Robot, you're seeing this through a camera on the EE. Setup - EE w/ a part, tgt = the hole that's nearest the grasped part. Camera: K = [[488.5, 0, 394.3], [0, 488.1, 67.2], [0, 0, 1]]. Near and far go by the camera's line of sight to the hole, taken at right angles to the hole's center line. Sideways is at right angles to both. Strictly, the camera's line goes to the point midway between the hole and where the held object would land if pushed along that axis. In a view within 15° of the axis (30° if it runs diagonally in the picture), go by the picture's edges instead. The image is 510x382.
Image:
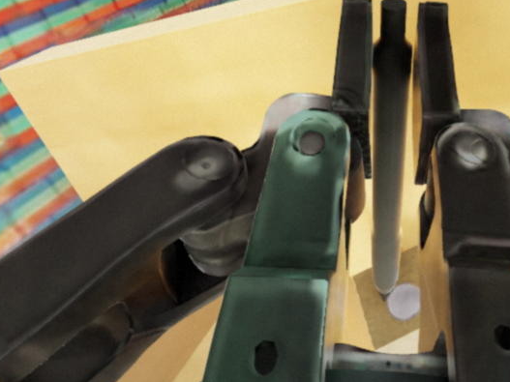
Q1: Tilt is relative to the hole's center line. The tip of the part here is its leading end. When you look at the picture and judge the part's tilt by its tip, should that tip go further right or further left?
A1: The tip should go further right.

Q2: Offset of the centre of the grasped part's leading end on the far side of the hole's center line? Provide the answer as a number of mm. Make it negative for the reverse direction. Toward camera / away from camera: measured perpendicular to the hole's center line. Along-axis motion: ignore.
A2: 4.3

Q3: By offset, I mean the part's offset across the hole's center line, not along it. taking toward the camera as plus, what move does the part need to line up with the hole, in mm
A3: +4.3 mm

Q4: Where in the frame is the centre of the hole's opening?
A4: [404, 301]

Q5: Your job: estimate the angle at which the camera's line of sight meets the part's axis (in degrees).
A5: 26 degrees

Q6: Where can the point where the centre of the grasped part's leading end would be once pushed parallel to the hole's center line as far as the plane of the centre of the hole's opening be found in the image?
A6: [386, 302]

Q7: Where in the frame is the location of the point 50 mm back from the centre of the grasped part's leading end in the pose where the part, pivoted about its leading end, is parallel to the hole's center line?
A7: [346, 239]
